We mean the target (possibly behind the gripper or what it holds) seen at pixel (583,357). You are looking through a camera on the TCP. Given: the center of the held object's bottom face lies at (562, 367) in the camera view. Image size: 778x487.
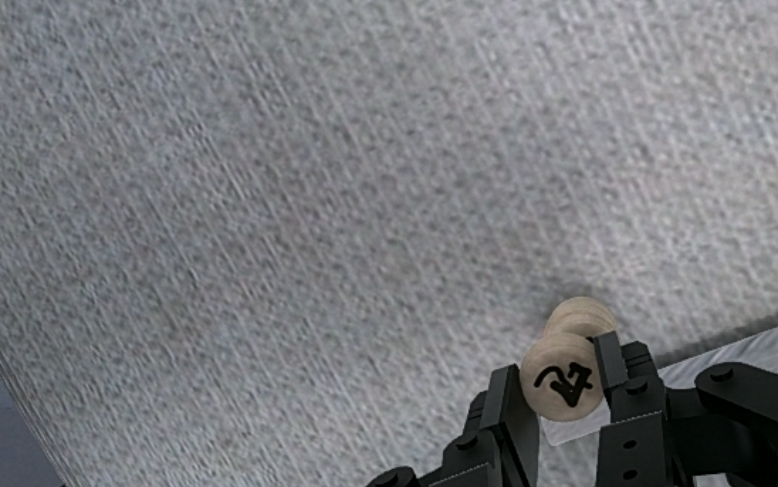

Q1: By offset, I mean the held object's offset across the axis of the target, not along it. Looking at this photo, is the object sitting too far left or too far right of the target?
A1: It's sitting too far left.

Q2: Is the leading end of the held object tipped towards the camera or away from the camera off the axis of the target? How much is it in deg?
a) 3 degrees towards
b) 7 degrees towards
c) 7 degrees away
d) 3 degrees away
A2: b

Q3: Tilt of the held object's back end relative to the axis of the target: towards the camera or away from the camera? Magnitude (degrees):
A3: away, 7 degrees

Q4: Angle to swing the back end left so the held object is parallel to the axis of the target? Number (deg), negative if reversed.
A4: 3

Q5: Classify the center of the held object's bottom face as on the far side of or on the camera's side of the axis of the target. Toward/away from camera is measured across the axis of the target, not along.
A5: camera's side

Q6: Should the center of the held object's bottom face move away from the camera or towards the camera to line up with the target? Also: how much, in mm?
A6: away, 2.7 mm
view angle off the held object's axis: 28 degrees
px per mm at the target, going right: 3.2
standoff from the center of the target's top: 16.3 mm
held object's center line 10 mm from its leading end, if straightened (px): (562, 380)
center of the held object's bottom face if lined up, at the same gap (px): (584, 376)
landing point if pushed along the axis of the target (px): (563, 349)
